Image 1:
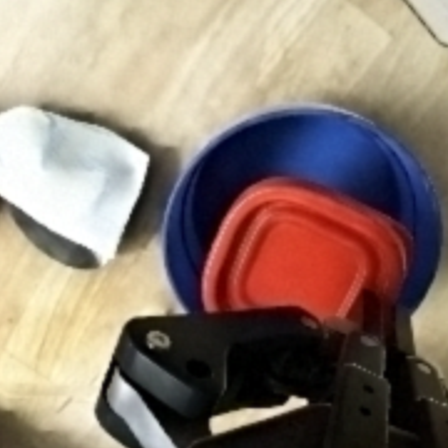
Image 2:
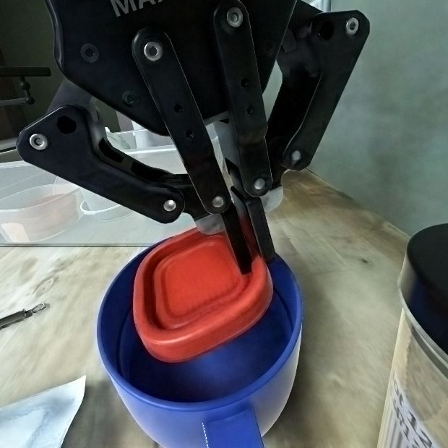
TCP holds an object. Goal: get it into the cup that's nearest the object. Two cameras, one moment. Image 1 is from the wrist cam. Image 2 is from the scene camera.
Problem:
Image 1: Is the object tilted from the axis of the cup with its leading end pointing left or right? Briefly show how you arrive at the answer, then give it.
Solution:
Leading end at (307, 273)
10 mm back along its center line: (304, 284)
If it were straight, that would be at (310, 285)
The difference has a component of 5.2 px left
At about 2.89 px/mm, that's 5.2 / 2.89 = 1.8 mm
Its back end leans asin(1.8 / 10) = 10° that way, so its leading end points right
Answer: Right
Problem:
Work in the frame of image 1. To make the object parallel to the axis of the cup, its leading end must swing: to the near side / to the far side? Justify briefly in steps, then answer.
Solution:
Leading end at (307, 273)
10 mm back along its center line: (304, 284)
If it were straight, that would be at (310, 285)
The difference has a component of 2.6 px to the near side
At about 2.53 px/mm, that's 2.6 / 2.53 = 1.0 mm
Its back end leans asin(1.0 / 10) = 6° that way, so its leading end points to the far side
Answer: Near side
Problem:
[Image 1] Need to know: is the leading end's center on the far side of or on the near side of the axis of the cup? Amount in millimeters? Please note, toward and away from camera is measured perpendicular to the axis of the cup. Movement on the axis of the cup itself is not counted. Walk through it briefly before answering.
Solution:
Image 1: leading end at (307, 273), cup at (305, 251)
Image 2: leading end at (201, 277), cup at (197, 283)
Let g be the gap along the axis, d the offset away from image 1's camera, and s the offset to the right in image 1
s ≈ -0.4 mm
In image 1 it looks 7.9 mm out along the axis: 0.41 g + 0.91 d = 7.9
In image 2 it looks 2.5 mm out along the axis: 0.72 g - 0.54 d + 0.44 s = 2.5
Solving: g = 7.6 mm, d = 5.2 mm
Answer: Far side, 5.2 mm
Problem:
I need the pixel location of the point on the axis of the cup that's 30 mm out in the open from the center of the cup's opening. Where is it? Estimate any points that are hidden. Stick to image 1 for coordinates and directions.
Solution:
(312, 289)
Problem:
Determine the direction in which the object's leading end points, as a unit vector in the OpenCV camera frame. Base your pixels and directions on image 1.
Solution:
[0.06, -0.18, 0.98]
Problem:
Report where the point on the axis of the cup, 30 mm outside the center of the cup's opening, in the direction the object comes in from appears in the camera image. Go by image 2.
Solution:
(189, 238)
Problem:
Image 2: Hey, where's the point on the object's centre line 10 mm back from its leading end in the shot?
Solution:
(195, 263)
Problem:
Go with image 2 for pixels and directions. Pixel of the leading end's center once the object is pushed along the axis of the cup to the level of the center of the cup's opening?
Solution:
(203, 288)
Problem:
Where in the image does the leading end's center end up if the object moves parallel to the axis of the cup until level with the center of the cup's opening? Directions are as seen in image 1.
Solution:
(306, 264)
